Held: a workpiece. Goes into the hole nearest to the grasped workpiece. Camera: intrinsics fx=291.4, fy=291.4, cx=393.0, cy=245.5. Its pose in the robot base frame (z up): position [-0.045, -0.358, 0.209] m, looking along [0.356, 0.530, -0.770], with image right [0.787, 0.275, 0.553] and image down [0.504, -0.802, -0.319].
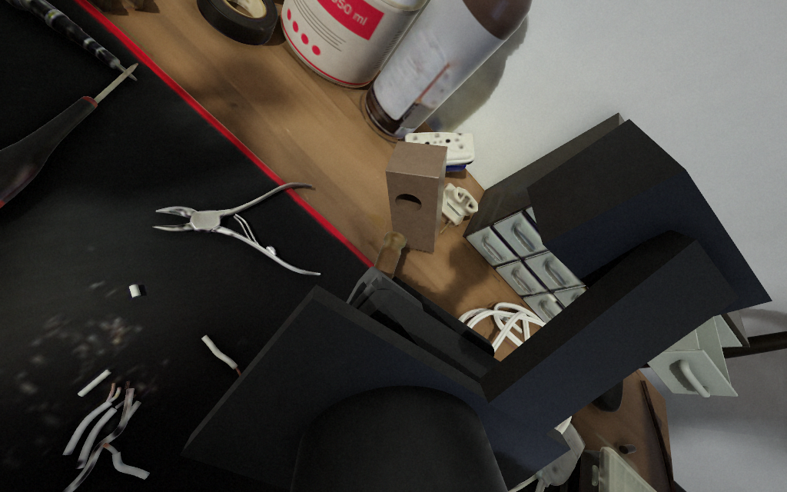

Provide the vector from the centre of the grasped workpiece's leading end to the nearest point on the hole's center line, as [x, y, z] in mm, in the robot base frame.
[1.3, 0.0, -2.3]
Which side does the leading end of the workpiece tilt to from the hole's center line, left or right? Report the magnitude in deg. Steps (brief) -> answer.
Leading end at (396, 236)
20 mm back along its center line: (388, 260)
If it were straight, that would be at (388, 261)
The difference has a component of 0.1 px right
At about 1.55 px/mm, that's 0.1 / 1.55 = 0.1 mm
Its back end leans asin(0.1 / 20) = 0° that way
Answer: 0°
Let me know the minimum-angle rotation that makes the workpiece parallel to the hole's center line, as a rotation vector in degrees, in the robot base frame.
[1, 0, 0]
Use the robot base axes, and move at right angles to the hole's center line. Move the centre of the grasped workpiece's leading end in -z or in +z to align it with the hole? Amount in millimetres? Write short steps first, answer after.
Move right ≈ 0.2 mm, along [0.91, 0.00, 0.42]
Move away from the camera ≈ 2.6 mm, along [0.42, 0.00, -0.91]
z: 0.2 × 0.42 + 2.6 × -0.91 = -2.3 mm
Answer: -z, 2.3 mm
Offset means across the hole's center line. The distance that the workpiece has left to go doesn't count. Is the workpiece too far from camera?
No
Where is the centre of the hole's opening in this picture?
(408, 203)
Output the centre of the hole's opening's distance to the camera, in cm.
22.2 cm
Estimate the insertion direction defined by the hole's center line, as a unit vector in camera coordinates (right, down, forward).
[0.27, -0.80, 0.53]
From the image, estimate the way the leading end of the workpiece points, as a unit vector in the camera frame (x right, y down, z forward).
[0.27, -0.80, 0.54]
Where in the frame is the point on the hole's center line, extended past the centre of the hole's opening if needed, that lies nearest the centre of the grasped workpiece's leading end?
(396, 238)
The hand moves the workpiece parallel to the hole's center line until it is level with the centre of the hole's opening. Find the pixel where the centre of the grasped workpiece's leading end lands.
(408, 200)
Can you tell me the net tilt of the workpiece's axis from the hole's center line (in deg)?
1°
